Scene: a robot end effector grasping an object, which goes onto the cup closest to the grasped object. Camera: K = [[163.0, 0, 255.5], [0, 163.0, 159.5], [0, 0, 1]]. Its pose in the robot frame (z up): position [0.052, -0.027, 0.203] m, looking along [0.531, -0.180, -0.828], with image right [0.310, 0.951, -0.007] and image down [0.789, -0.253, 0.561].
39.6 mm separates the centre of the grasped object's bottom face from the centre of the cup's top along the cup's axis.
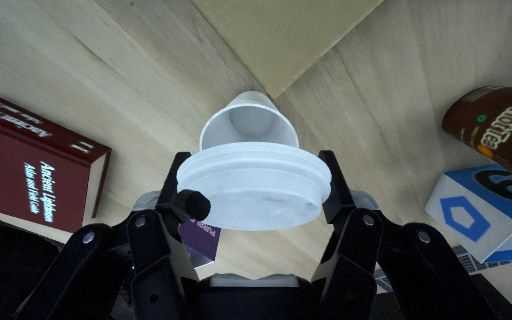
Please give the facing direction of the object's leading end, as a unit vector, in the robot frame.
[-0.34, 0.10, -0.93]

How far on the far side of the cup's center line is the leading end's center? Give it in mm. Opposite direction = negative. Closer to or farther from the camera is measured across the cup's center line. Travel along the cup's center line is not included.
0

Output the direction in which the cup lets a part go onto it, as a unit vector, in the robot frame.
[0.00, 0.00, -1.00]

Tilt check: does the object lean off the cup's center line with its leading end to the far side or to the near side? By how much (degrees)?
21° to the near side

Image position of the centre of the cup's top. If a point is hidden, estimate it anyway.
(249, 153)

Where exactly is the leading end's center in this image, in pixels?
(254, 189)

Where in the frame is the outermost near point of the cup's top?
(251, 103)

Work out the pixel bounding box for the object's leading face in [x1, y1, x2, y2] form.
[177, 141, 330, 211]

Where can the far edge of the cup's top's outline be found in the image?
(247, 189)

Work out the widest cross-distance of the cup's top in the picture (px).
100

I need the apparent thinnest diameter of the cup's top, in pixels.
85

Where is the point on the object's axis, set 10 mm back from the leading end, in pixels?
(254, 206)

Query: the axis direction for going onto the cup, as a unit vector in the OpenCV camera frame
[0.01, -0.56, 0.83]

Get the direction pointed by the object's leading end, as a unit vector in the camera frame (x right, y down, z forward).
[0.00, -0.82, 0.57]

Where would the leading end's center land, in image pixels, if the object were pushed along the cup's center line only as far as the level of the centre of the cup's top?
(255, 153)

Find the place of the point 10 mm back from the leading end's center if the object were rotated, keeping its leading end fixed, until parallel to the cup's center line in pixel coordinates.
(254, 203)

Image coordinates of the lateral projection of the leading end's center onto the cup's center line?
(246, 189)
